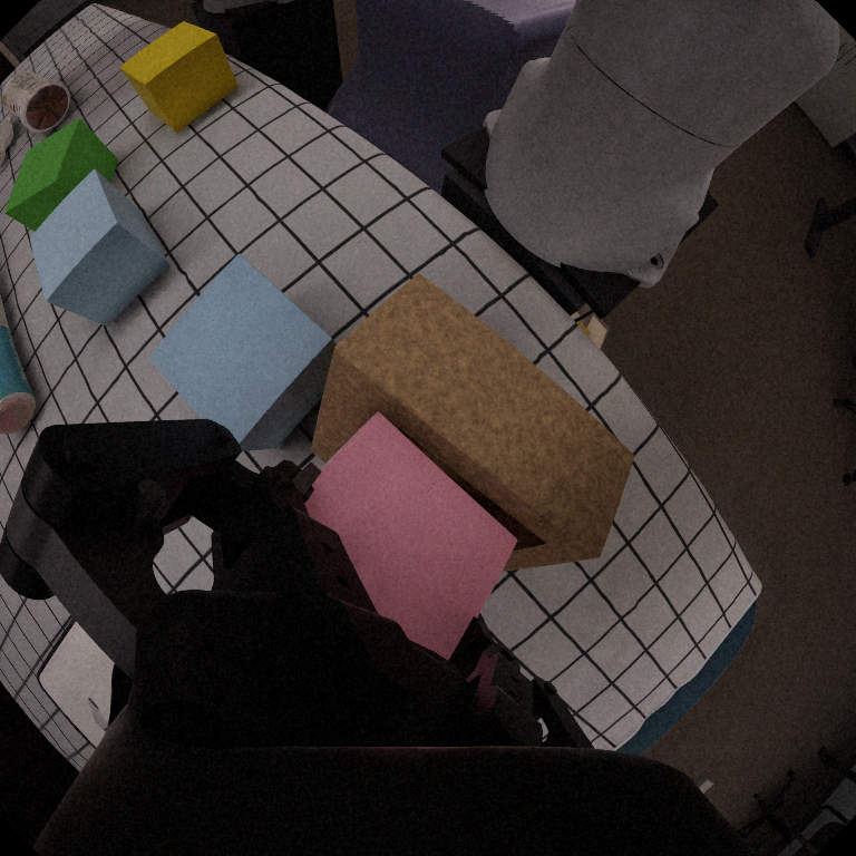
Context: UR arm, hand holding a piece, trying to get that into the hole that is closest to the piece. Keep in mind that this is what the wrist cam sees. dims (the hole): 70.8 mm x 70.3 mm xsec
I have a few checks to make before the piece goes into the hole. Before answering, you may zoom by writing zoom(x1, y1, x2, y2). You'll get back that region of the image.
zoom(260, 310, 630, 680)
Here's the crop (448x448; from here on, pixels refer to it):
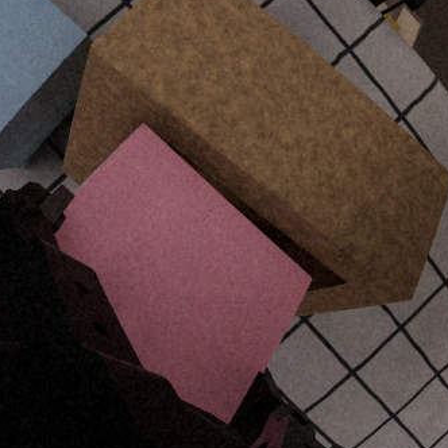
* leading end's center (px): (181, 228)
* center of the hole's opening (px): (218, 239)
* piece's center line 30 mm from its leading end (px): (132, 296)
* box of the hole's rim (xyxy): [121, 140, 348, 301]
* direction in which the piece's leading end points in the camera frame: [0.50, -0.65, 0.57]
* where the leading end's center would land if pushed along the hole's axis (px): (189, 215)

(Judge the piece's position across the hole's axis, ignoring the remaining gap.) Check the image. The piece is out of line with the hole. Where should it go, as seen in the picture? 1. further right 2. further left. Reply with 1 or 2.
1

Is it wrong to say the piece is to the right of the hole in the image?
Yes

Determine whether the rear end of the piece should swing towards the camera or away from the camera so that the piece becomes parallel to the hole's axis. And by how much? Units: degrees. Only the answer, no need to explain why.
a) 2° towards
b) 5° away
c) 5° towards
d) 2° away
b

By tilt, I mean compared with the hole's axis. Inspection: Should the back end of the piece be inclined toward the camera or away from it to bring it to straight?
The back end should be inclined 5° away from the camera.

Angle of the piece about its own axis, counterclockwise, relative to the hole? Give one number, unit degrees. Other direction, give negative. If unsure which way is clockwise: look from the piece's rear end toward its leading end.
-8

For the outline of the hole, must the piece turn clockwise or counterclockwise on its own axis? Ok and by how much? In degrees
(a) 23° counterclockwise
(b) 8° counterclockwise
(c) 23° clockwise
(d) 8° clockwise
b

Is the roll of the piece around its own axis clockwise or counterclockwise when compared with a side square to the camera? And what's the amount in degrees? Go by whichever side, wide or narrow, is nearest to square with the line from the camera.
clockwise, 15°

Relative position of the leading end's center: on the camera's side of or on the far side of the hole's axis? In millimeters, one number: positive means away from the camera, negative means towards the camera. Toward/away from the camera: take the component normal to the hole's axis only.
-3.6
